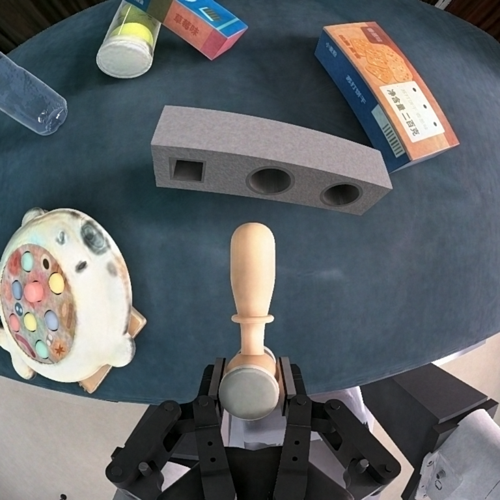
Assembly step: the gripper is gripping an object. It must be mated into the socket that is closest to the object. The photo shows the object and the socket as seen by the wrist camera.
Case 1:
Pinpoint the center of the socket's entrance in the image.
(270, 181)
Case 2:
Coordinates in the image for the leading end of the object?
(252, 223)
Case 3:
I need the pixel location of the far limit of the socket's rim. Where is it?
(269, 193)
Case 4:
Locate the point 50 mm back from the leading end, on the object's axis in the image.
(252, 297)
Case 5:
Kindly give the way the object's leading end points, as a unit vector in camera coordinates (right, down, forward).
[0.00, -0.98, 0.17]
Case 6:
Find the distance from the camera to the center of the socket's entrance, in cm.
18.8 cm
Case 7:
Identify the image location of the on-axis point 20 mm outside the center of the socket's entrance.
(271, 204)
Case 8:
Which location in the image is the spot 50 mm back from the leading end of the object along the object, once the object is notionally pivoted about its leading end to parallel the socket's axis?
(252, 295)
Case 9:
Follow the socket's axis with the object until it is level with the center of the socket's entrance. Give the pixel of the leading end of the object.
(253, 186)
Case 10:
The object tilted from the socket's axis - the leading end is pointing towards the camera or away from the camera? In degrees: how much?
towards, 12 deg
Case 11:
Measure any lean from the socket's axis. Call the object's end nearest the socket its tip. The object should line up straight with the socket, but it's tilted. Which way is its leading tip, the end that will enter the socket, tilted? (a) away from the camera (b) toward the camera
b
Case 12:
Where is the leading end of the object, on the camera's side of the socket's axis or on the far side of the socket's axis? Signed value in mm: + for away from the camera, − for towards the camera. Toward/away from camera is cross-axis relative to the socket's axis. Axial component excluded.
6.0
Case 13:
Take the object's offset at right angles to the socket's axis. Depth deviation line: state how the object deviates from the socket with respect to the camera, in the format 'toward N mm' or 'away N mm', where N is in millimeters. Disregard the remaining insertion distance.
away 6.0 mm
